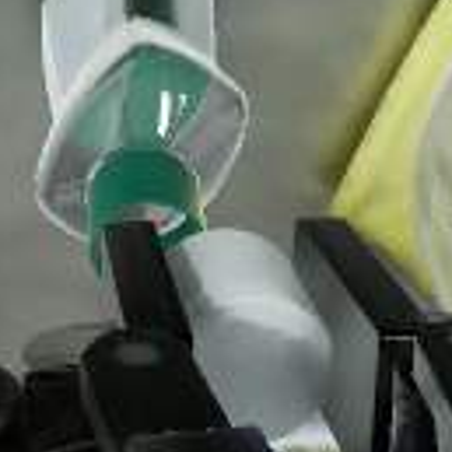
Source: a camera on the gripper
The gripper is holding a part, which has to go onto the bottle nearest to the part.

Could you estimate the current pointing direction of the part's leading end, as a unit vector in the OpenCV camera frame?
[-0.07, -0.35, 0.94]
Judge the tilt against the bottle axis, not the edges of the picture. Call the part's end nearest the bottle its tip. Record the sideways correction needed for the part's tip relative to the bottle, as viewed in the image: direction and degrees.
Right, 6.5°
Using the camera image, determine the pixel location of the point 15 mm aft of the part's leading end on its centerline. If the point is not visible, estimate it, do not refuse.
x=242, y=359
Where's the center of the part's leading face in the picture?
x=218, y=301
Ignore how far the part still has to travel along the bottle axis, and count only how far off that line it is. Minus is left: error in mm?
9.5 mm
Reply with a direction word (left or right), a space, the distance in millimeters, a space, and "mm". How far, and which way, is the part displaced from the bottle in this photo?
right 9.5 mm
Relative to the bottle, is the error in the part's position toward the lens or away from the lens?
Toward the lens
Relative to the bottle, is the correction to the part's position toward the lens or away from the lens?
Away from the lens
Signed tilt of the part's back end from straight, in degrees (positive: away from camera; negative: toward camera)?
-8.0°
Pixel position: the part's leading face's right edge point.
x=297, y=287
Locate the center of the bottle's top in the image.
x=148, y=249
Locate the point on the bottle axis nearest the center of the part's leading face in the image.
x=161, y=371
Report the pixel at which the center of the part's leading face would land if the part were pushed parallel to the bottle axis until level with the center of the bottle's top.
x=197, y=184
